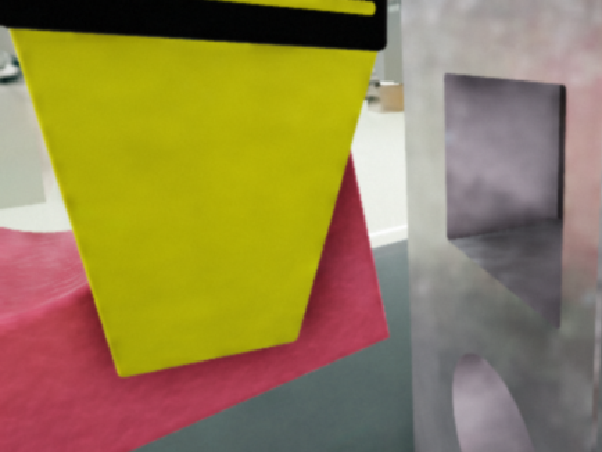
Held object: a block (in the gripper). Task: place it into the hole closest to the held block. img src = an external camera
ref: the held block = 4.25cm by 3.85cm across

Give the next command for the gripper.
Tilt the block's rear end 8° toward the top of the picture, pivoting on its leading end. Twist it 5° clockwise, as seen from its rear end. Shift the block 3 mm toward the bottom of the picture. Then guide it straight in.
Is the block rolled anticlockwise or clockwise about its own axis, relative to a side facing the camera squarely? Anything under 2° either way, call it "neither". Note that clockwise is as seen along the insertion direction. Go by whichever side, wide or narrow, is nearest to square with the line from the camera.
clockwise
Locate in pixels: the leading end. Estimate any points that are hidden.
[326, 187]
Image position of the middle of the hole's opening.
[492, 180]
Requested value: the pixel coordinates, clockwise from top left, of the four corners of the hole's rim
[443, 72], [566, 84], [560, 331], [446, 239]
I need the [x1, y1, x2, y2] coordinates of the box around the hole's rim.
[443, 72, 566, 331]
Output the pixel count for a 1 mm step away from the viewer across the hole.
2.4
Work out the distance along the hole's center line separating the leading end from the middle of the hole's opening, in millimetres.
33
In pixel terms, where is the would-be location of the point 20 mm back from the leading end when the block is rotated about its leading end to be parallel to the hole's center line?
[200, 203]
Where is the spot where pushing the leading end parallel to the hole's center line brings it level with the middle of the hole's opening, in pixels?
[490, 166]
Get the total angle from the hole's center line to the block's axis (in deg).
8
